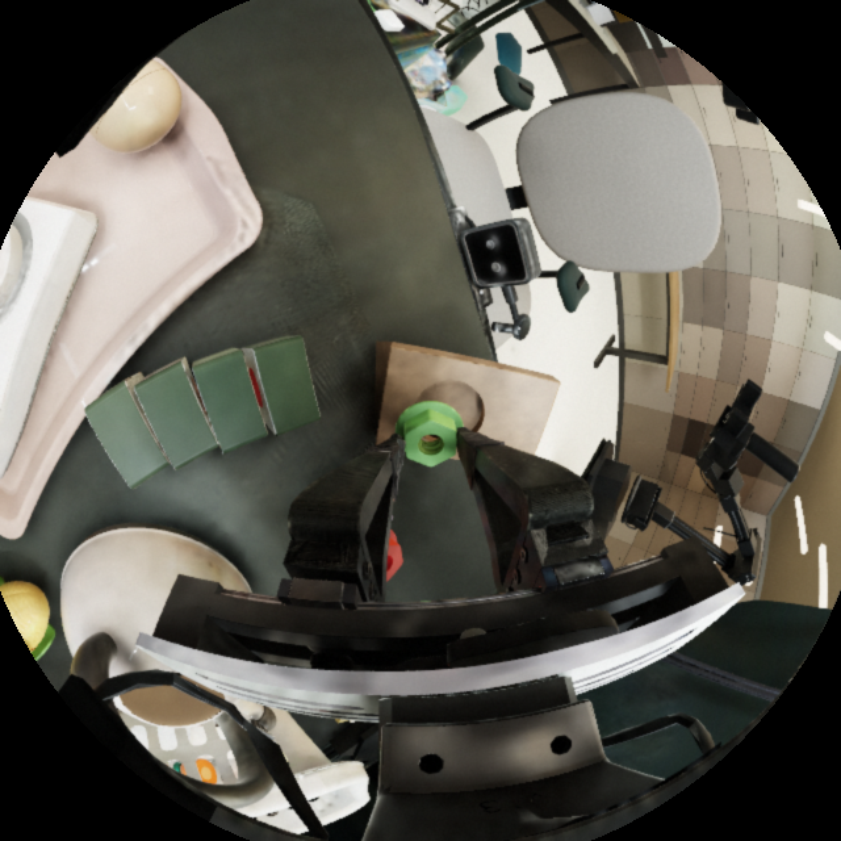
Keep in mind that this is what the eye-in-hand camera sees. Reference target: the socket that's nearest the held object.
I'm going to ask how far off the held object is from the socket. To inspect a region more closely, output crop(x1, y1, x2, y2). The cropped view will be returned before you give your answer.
crop(330, 330, 520, 520)
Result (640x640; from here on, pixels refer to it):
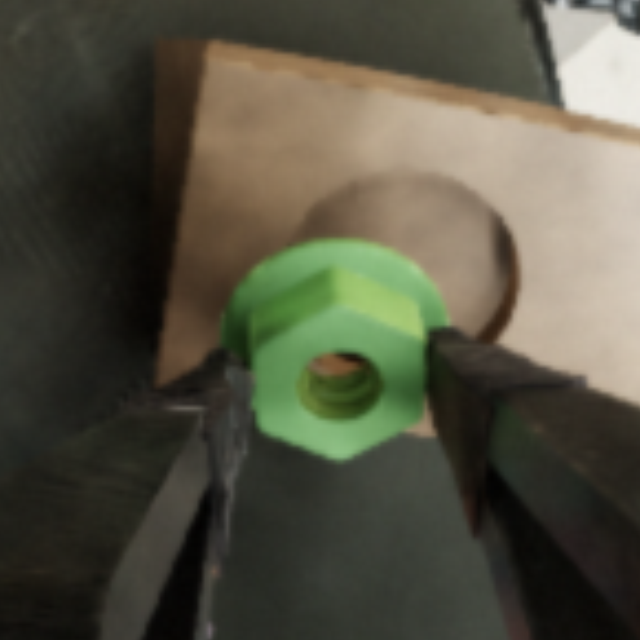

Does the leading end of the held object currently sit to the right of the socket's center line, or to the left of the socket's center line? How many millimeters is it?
left, 12 mm

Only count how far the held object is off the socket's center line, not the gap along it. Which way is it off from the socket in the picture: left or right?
Left
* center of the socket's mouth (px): (401, 285)
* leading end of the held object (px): (334, 336)
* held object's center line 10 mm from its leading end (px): (338, 375)
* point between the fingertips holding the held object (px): (337, 358)
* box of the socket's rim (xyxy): [280, 169, 520, 390]
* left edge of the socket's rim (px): (281, 303)
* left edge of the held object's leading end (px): (221, 354)
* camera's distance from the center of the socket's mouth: 17.3 cm
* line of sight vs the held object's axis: 34°
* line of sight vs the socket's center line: 25°
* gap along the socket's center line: 16 mm
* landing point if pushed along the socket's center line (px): (330, 292)
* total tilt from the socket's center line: 7°
